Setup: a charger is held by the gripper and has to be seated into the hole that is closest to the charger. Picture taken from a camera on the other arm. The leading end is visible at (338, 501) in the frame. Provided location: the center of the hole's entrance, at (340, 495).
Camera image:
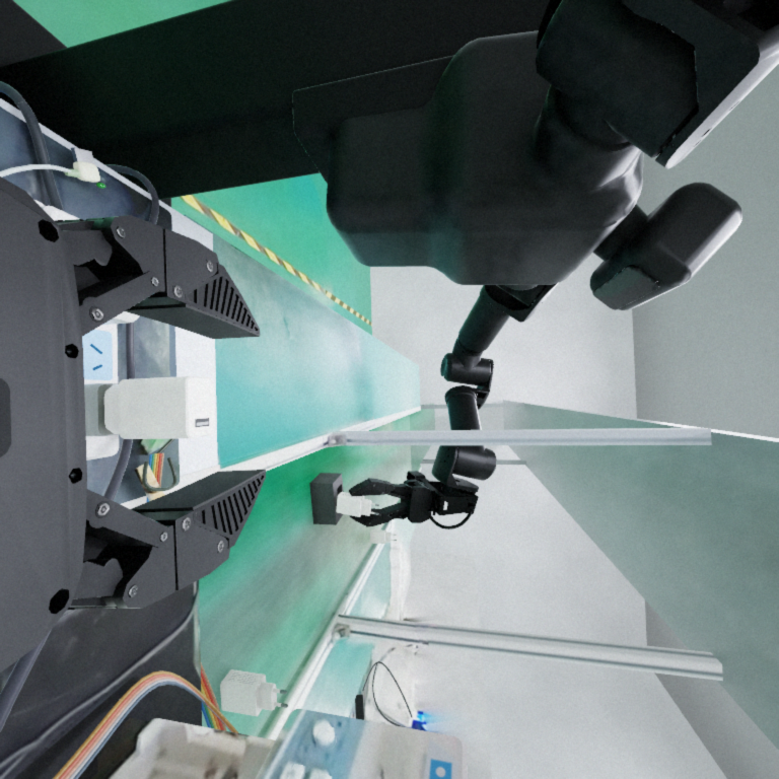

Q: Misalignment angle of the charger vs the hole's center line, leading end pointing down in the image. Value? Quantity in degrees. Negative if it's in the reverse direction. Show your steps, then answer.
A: Leading end at (338, 501)
50 mm back along its center line: (361, 506)
If it were straight, that would be at (361, 502)
The difference has a component of 3.6 px down in the image
At about 0.51 px/mm, that's 3.6 / 0.51 = 7.1 mm
Its back end leans asin(7.1 / 50) = 8° that way, so its leading end points up in the image
Answer: -8

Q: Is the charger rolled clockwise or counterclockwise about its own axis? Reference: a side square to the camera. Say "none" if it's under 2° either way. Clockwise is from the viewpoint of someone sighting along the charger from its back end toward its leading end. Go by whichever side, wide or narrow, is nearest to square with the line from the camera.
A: counterclockwise

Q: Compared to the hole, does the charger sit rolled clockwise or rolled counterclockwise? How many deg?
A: clockwise, 4°
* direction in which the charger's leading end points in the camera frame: [-0.97, -0.11, 0.22]
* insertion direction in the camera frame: [-0.98, 0.03, 0.20]
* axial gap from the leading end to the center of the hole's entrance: 8.2 mm
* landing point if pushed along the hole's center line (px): (335, 501)
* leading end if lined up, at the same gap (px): (343, 495)
